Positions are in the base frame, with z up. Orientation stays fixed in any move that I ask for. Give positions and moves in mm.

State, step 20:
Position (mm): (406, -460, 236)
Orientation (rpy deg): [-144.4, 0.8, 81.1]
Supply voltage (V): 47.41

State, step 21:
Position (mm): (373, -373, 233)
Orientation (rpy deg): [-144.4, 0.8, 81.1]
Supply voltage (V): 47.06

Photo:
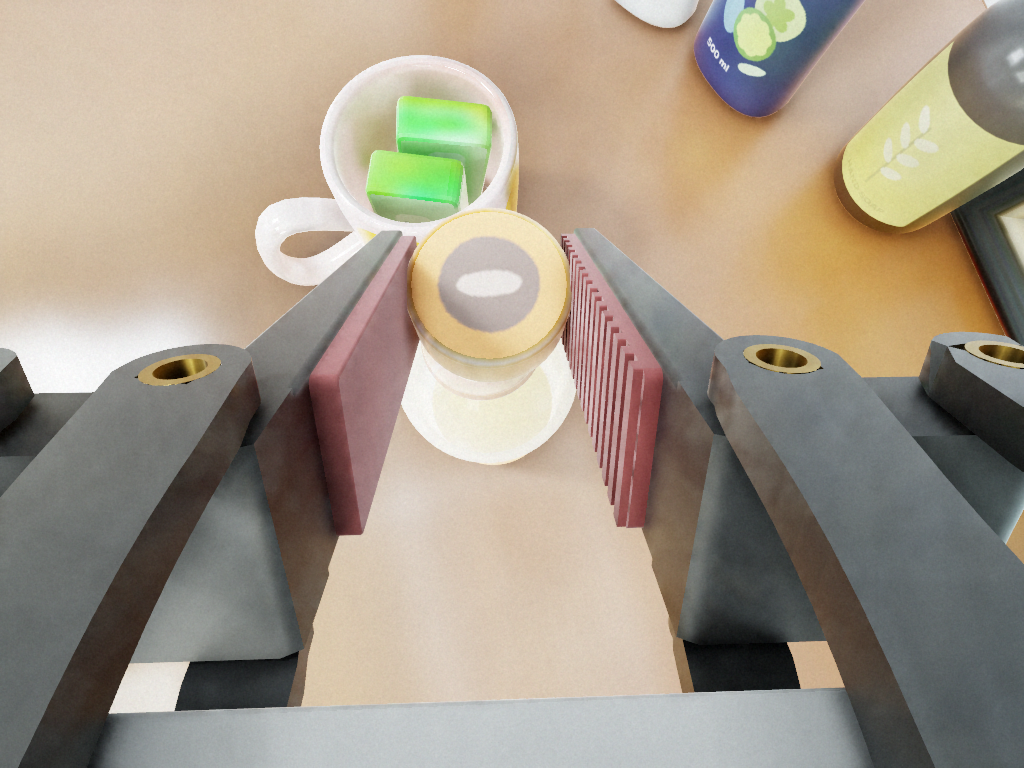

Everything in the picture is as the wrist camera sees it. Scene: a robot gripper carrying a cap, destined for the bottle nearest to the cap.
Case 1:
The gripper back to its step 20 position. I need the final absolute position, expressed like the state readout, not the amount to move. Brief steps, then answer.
Now at (373, -373, 233)
Move by (33, -87, 3)
x: 373 + 33 = 406
y: -373 - 87 = -460
z: 233 + 3 = 236
Answer: (406, -460, 236)
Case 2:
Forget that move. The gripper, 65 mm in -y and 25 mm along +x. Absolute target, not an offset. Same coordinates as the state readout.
(398, -438, 233)
